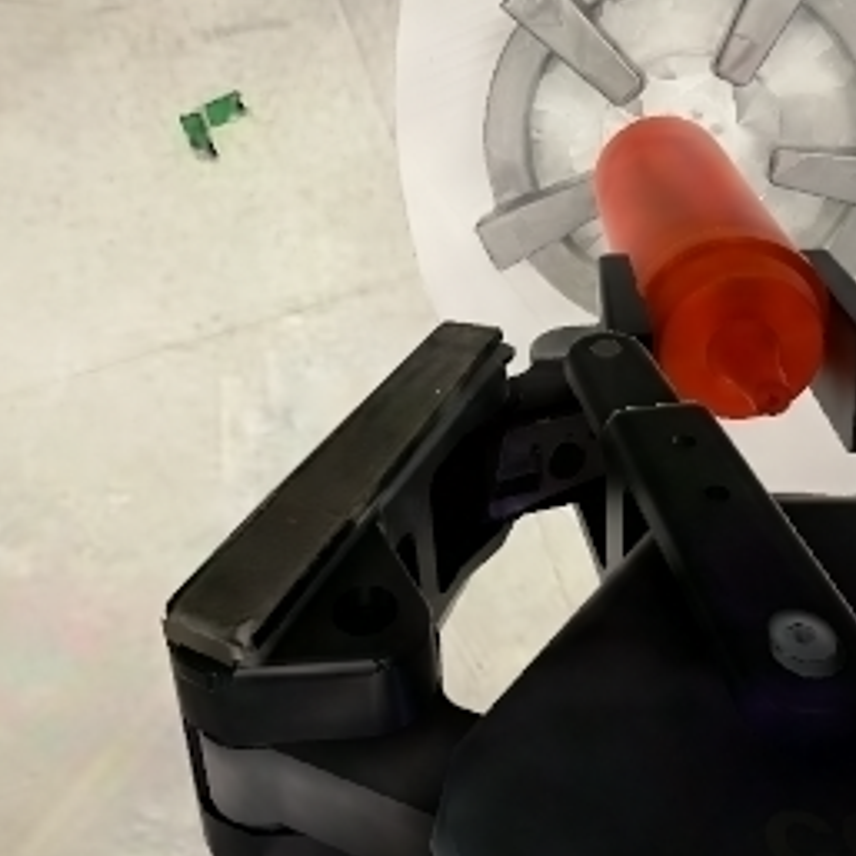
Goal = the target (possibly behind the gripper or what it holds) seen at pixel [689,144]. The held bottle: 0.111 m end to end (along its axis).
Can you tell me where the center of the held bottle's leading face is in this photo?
(660, 178)
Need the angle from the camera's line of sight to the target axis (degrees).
10
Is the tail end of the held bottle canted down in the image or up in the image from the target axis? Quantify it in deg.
4° down
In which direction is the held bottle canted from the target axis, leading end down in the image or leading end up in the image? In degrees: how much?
4° up
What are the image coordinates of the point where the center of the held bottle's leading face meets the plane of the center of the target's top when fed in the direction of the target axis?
(664, 154)
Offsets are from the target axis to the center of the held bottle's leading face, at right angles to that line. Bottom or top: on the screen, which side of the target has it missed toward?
bottom
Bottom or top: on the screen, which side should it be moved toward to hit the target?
top
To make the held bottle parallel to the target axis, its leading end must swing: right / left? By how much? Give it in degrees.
10° right
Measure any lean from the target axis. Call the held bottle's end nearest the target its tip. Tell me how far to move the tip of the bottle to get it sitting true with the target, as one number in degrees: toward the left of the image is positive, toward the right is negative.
-10°
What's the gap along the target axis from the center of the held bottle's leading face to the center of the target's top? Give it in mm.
Unclear when looking along the axis: about 21 to 49 mm. A side view would help.
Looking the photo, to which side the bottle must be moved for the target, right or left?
Right
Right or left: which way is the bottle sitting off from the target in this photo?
left
